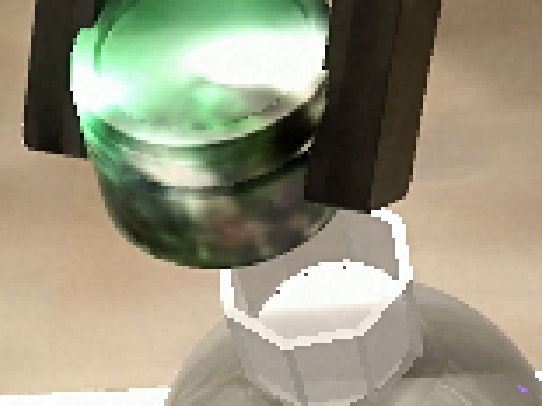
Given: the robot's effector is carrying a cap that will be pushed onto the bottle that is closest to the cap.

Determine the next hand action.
Swing the cap's top 5.2° to the left, pivoting on its lower end. Shift the cap 6.9 mm to the right and 6.3 mm nearer to the camera. Then slide it straight on.
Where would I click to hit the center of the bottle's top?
(312, 264)
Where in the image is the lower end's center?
(226, 170)
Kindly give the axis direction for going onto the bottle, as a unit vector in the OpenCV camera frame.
[0.22, 0.50, 0.84]
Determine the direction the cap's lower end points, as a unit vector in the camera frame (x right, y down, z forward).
[0.14, 0.54, 0.83]
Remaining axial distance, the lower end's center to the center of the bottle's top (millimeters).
14.2 mm
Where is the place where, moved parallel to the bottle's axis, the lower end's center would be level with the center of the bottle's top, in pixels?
(249, 242)
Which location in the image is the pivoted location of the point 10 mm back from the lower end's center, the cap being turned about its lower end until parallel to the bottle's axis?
(209, 113)
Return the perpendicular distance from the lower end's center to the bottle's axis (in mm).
9.4
